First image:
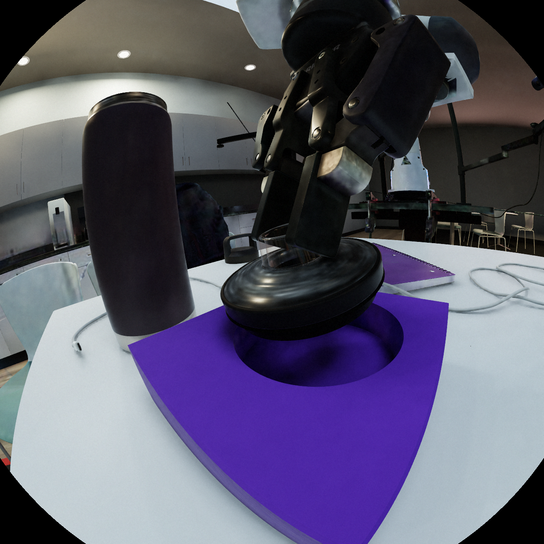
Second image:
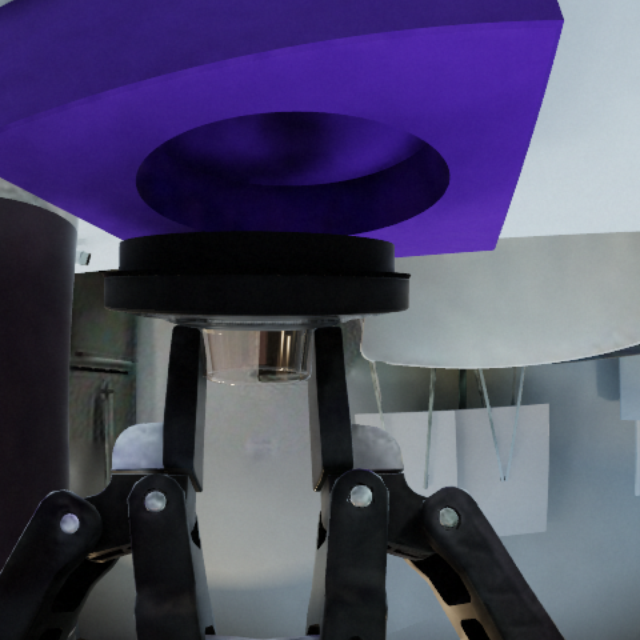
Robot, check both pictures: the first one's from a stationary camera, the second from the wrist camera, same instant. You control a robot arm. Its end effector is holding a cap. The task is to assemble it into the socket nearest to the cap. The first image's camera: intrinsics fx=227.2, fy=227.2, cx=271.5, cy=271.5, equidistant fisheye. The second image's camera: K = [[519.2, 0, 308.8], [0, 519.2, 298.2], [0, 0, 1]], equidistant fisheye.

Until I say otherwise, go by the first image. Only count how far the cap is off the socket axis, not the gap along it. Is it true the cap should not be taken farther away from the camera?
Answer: Yes
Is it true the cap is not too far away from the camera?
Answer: No
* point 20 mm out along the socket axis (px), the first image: [317, 288]
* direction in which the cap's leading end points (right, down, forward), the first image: [0.29, 0.90, 0.34]
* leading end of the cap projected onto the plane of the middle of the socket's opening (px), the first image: [306, 320]
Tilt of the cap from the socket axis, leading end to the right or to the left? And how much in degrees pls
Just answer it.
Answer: 10 degrees right
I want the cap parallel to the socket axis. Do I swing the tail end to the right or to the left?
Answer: right
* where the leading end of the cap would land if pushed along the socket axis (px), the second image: [257, 193]
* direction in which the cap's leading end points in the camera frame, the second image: [0.01, -1.00, -0.02]
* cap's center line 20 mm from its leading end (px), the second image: [256, 324]
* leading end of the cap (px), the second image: [256, 246]
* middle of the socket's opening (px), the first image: [318, 326]
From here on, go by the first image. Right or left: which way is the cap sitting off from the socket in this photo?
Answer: left
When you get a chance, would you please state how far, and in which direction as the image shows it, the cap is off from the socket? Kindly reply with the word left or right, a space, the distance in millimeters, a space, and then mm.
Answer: left 5.6 mm
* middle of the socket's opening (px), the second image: [293, 193]
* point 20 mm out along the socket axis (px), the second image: [294, 266]
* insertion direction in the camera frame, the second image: [-0.02, -0.98, 0.19]
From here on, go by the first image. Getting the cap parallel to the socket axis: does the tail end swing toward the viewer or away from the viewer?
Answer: away
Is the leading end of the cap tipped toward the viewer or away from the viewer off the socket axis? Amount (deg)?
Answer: 7 degrees away
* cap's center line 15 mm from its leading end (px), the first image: [298, 266]
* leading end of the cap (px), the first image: [305, 293]
